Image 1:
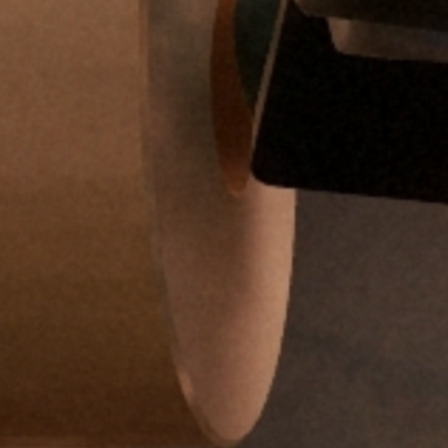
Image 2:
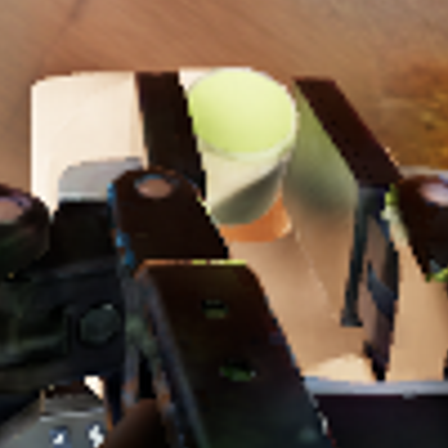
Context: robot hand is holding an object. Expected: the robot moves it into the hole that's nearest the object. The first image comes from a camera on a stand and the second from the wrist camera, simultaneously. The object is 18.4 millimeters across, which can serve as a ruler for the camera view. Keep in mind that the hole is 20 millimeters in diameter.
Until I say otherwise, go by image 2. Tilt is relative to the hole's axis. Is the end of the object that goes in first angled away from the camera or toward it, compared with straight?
away
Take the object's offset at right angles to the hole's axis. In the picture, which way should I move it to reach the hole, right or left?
right
